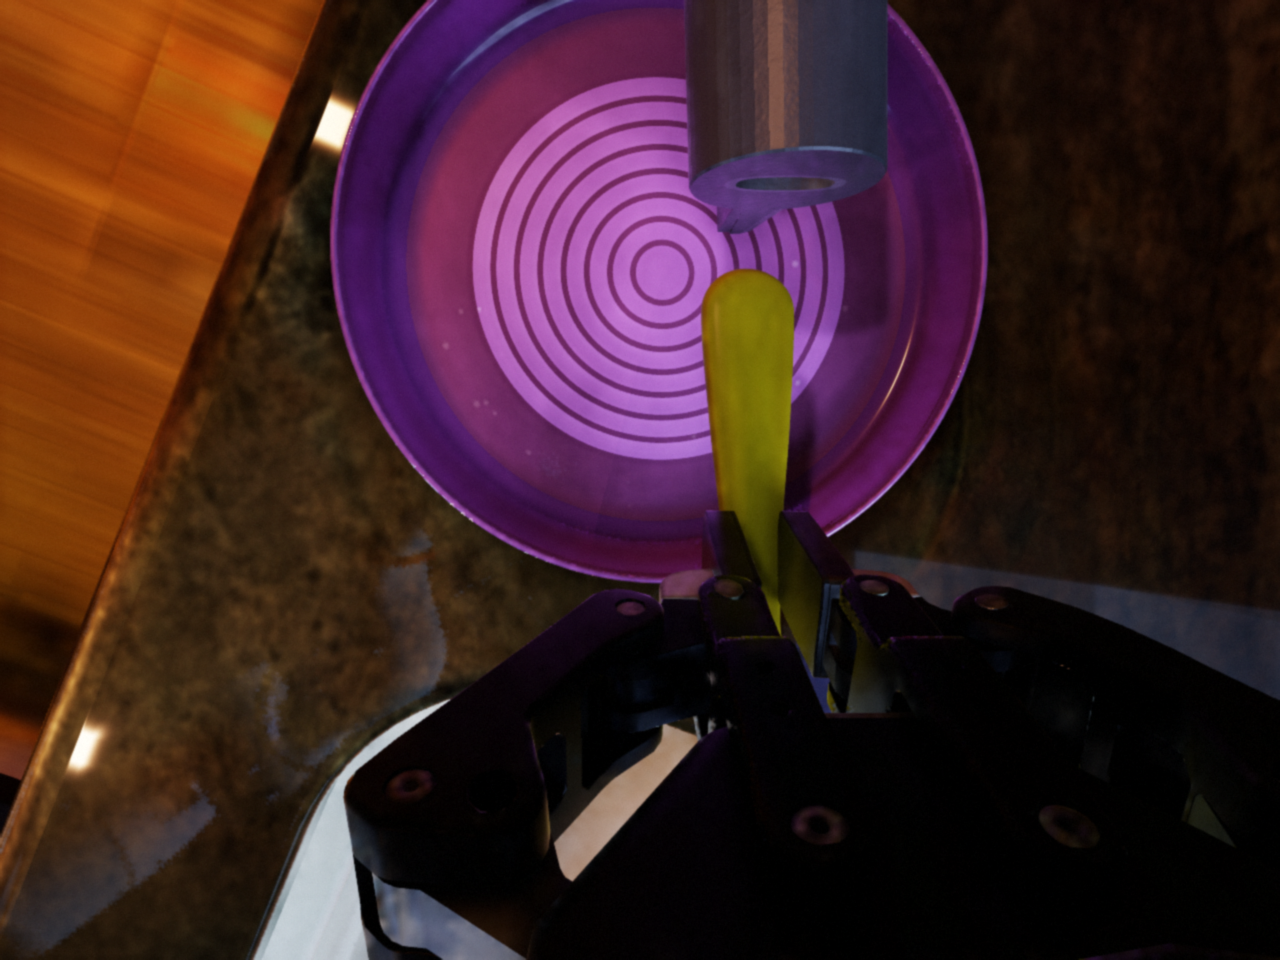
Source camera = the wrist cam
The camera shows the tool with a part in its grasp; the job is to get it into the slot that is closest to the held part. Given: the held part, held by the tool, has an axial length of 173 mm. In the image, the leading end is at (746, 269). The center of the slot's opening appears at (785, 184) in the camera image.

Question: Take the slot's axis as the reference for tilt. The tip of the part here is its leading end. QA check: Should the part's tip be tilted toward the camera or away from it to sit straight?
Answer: The tip should be tilted 7° toward the camera.
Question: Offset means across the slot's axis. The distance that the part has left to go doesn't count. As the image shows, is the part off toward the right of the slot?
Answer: No
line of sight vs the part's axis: 73°
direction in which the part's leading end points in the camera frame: [-0.01, -1.00, 0.02]
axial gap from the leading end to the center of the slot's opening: 19 mm
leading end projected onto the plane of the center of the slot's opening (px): (745, 187)
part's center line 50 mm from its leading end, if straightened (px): (750, 472)
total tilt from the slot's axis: 7°
